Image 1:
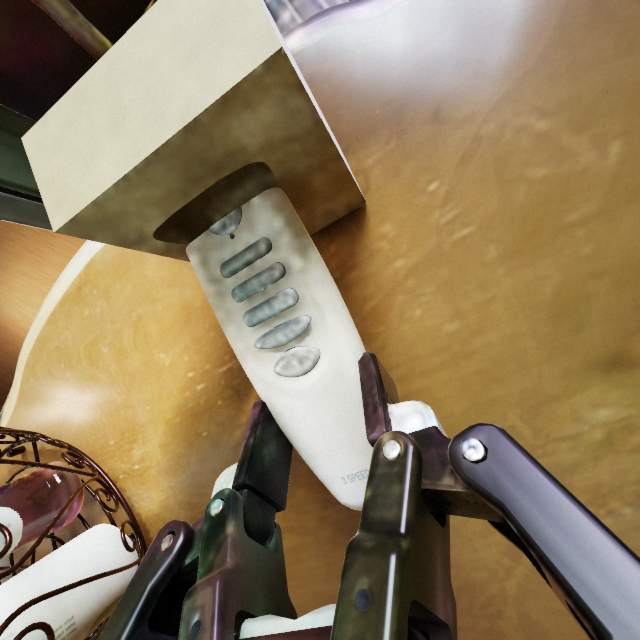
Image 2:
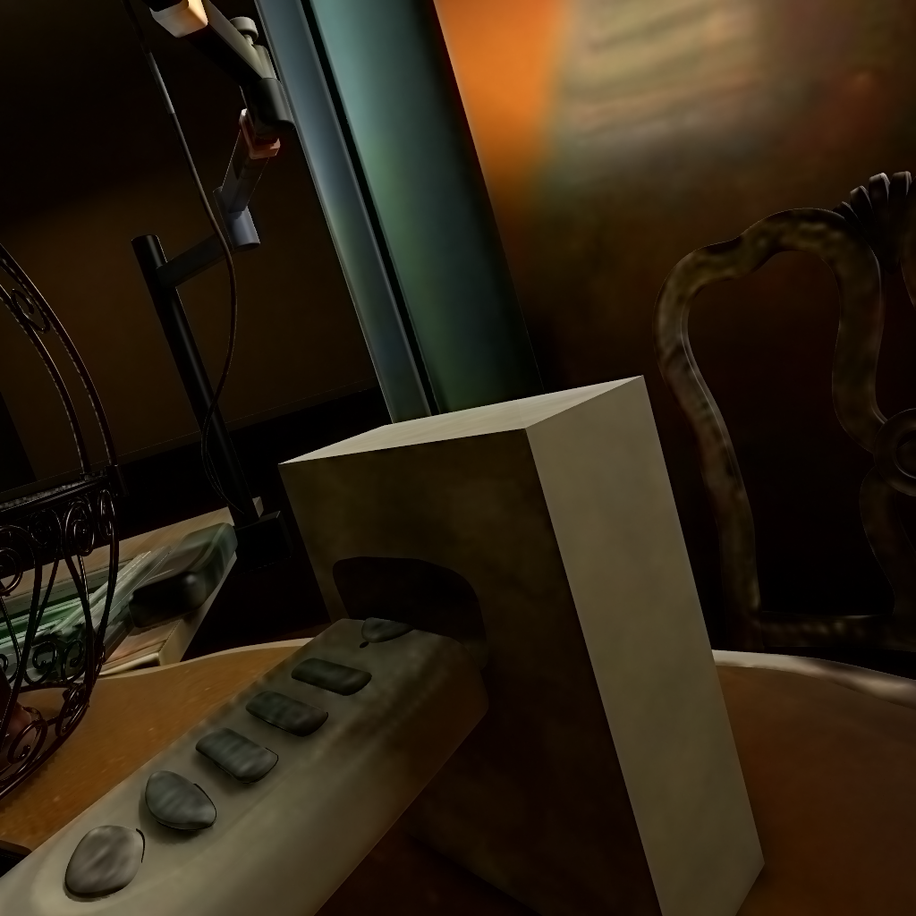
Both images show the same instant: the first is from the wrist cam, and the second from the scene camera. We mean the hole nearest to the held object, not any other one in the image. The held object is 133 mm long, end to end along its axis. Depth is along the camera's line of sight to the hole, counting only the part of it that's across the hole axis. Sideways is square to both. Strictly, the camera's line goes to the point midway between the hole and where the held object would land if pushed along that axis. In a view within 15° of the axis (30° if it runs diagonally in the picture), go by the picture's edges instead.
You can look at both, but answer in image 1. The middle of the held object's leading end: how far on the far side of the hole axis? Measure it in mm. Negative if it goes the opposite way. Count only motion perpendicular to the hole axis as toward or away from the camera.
9.1
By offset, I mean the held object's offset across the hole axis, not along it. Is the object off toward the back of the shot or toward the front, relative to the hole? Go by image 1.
Toward the back
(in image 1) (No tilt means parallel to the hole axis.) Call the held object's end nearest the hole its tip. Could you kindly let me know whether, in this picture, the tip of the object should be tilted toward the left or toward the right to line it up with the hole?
The tip should be tilted toward the right.
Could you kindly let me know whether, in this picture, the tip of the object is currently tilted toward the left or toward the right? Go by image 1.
The tip is tilted toward the left.
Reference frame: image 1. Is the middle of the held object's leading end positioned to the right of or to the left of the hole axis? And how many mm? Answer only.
Right, 4.8 mm
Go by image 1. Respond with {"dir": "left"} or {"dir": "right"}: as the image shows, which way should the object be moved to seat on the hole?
{"dir": "left"}
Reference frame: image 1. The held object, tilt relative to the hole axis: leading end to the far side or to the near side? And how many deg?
Near side, 7 deg
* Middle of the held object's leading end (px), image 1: (235, 220)
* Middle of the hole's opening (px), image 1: (217, 209)
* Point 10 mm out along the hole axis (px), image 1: (227, 232)
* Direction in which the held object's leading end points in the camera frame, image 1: [-0.46, -0.89, -0.02]
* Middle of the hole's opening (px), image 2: (403, 611)
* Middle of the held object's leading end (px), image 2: (412, 658)
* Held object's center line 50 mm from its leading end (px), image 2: (210, 846)
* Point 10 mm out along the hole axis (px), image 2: (367, 633)
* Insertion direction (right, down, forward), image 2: [0.70, -0.32, 0.64]
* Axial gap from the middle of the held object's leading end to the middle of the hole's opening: 1.9 mm
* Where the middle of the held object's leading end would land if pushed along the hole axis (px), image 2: (418, 654)
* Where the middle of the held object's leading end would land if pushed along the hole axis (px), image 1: (233, 216)
